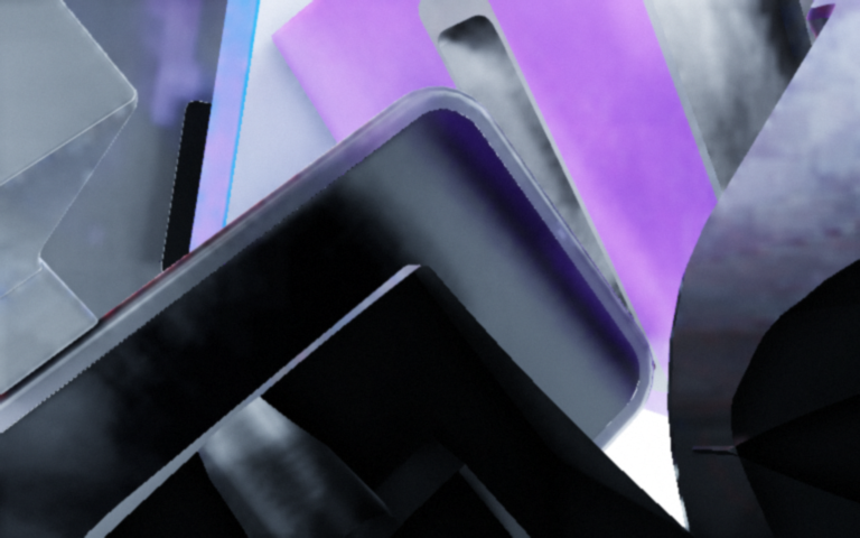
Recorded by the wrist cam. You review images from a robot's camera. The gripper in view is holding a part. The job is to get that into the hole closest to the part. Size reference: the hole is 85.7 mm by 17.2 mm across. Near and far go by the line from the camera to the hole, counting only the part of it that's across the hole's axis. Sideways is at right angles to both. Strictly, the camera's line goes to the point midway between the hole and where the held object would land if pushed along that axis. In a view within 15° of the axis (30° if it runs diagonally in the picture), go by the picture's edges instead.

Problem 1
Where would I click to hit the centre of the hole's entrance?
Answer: (554, 216)

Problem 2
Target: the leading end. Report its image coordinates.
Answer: (560, 229)

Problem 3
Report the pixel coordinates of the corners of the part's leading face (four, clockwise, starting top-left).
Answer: (456, 104), (478, 87), (661, 353), (628, 347)

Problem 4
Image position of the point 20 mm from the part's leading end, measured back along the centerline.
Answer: (491, 291)

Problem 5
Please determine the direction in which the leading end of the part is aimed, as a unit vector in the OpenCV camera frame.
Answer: [0.74, -0.62, 0.26]

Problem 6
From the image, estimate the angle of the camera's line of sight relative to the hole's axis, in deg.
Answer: 56°

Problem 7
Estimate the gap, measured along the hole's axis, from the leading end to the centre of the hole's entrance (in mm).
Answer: 2 mm

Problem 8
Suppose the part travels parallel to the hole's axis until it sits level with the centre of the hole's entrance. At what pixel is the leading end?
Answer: (565, 224)

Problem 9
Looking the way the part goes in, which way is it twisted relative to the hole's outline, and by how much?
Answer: Counterclockwise, 12°

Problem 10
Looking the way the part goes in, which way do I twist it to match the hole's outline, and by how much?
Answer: Clockwise, 12°

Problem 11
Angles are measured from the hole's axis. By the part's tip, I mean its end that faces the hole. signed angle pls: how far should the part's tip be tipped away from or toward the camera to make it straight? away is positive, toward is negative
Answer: +7°

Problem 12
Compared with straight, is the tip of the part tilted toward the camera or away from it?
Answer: The tip is tilted 7° toward the camera.
